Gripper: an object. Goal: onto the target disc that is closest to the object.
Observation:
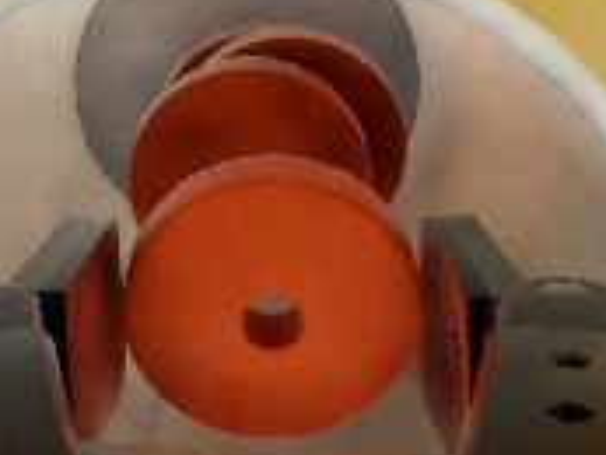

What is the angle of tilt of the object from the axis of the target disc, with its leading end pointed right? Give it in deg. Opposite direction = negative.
0

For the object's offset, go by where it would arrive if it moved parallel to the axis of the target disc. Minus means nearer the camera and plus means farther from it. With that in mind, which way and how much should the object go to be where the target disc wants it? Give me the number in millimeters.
-2 mm

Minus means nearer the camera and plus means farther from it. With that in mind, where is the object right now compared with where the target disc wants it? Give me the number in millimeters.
+2 mm

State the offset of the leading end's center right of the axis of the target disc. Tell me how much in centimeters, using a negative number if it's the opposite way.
0.3

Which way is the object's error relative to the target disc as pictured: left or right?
Right

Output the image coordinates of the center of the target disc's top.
[250, 191]

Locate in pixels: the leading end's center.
[271, 284]

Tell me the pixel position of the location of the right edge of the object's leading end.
[414, 286]

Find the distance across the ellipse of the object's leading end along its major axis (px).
286

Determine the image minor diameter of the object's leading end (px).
249

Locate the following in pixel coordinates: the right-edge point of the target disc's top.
[372, 193]

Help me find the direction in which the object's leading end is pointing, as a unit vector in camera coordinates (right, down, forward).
[0.09, -0.52, 0.85]

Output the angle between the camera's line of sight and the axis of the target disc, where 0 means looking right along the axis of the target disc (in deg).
22

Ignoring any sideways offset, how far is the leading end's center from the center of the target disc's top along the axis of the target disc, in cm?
2.8 cm

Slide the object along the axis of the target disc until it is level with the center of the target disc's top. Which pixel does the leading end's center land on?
[271, 202]
